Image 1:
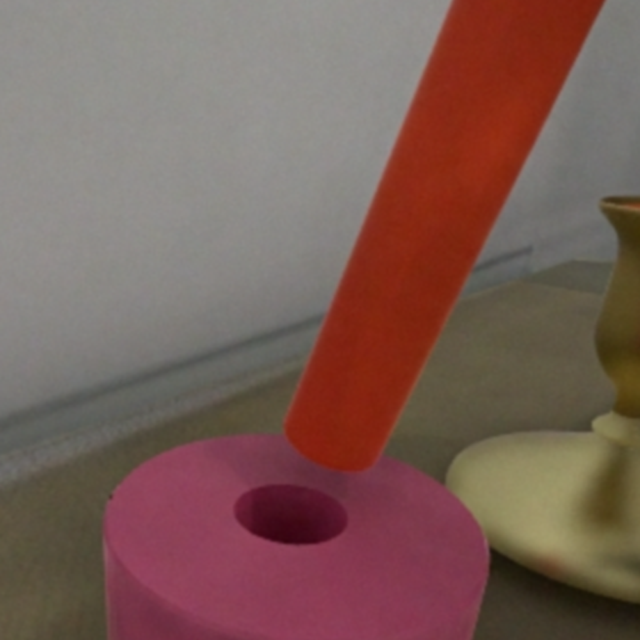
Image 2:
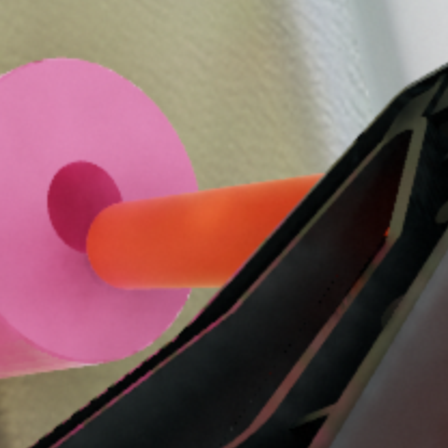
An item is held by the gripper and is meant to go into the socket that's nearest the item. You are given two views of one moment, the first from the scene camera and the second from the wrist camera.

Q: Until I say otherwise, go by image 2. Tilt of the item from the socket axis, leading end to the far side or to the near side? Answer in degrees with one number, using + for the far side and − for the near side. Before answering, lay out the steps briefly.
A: Leading end at (123, 245)
30 mm back along its center line: (218, 237)
If it were straight, that would be at (263, 210)
The difference has a component of 44.5 px to the near side
At about 5.76 px/mm, that's 44.5 / 5.76 = 7.7 mm
Its back end leans asin(7.7 / 30) = 15° that way, so its leading end points to the far side
Final answer: 15
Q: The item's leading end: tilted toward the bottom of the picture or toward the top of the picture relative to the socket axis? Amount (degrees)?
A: 3° up
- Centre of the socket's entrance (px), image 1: (290, 512)
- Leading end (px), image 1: (327, 445)
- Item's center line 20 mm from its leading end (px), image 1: (392, 300)
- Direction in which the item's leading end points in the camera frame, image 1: [-0.25, 0.81, 0.53]
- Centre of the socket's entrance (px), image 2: (86, 207)
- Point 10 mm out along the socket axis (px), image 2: (126, 195)
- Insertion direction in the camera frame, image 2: [-0.58, 0.20, 0.79]
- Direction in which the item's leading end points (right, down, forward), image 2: [-0.38, 0.09, 0.92]
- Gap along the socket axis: 6.9 mm
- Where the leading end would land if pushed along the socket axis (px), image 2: (96, 252)
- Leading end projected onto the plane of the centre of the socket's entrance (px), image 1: (322, 492)
